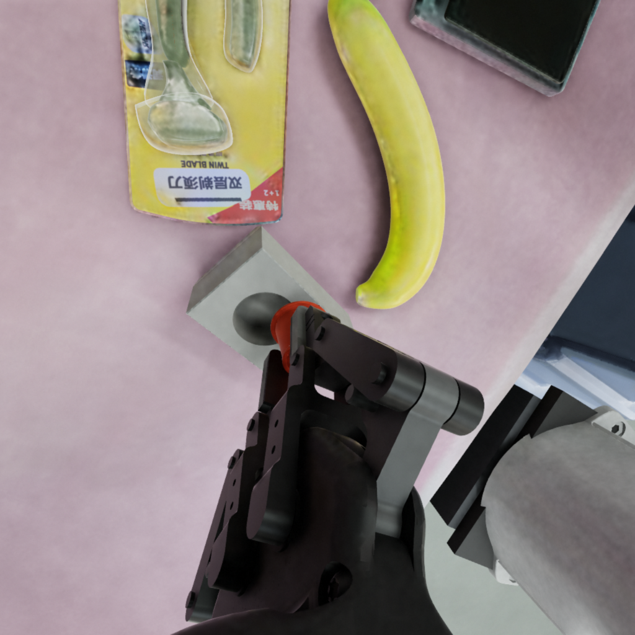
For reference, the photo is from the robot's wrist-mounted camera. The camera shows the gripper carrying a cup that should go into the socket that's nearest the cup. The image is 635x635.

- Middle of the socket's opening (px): [265, 320]
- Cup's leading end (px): [300, 325]
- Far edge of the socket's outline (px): [268, 345]
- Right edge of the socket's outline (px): [297, 317]
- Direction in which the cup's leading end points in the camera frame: [-0.12, -0.55, 0.82]
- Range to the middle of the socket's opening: 21.1 cm
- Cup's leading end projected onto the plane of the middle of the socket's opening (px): [299, 317]
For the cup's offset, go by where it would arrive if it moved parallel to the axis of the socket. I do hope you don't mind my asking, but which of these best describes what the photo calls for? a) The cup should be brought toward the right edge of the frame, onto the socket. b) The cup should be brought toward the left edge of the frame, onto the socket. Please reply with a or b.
b
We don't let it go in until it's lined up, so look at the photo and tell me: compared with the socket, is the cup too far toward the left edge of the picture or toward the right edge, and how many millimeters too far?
Toward the right edge, 18.0 mm
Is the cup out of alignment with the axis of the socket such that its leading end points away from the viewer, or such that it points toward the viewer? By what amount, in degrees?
0 deg
